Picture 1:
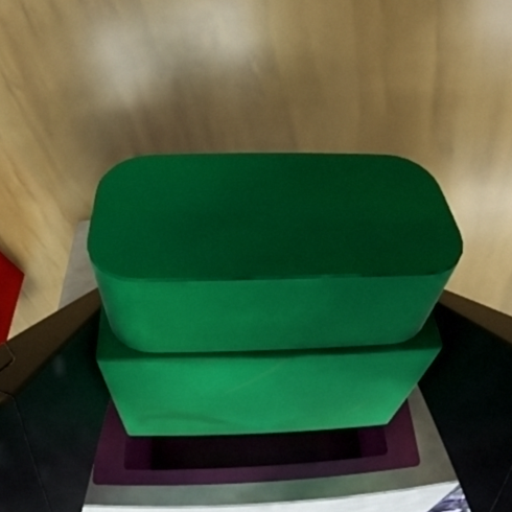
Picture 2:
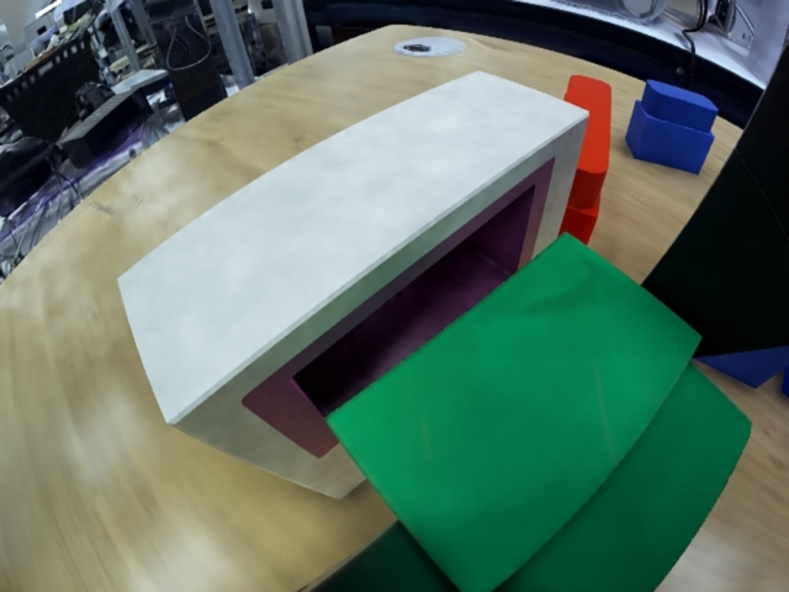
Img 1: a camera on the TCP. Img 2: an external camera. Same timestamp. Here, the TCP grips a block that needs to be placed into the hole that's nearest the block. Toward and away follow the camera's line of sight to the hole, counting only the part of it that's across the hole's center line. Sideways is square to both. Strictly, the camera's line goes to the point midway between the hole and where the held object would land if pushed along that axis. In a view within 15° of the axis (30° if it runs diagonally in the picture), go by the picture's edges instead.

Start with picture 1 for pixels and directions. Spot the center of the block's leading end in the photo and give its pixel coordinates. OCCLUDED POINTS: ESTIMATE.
[256, 374]

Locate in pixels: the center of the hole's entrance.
[252, 404]

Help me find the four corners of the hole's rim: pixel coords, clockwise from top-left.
[132, 353], [366, 339], [388, 454], [123, 469]

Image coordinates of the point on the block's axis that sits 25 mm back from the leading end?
[264, 321]

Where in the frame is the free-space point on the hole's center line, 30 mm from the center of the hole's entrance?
[249, 344]

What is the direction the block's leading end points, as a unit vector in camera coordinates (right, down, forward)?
[-0.01, 0.63, 0.78]

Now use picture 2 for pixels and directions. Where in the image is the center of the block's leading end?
[464, 351]

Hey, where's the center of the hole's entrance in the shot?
[438, 313]

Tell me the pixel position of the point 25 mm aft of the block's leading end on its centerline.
[548, 431]

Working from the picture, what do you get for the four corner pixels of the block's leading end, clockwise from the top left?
[322, 418], [566, 229], [542, 309], [362, 457]

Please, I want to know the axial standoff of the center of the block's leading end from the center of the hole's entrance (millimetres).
9.4

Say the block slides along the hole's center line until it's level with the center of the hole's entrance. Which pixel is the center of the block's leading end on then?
[434, 325]

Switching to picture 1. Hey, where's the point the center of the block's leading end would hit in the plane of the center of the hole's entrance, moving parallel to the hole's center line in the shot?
[257, 391]

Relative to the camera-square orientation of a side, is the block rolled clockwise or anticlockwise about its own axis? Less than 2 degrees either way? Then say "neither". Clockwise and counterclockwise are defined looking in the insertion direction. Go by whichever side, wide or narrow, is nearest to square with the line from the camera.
anticlockwise

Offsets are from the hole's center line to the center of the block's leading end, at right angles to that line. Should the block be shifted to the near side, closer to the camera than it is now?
Yes

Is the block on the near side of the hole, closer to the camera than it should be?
No

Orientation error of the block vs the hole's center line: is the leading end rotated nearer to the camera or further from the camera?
further

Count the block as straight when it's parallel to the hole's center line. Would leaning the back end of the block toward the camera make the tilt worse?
Yes

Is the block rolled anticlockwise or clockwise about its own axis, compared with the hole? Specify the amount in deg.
1 degree anticlockwise
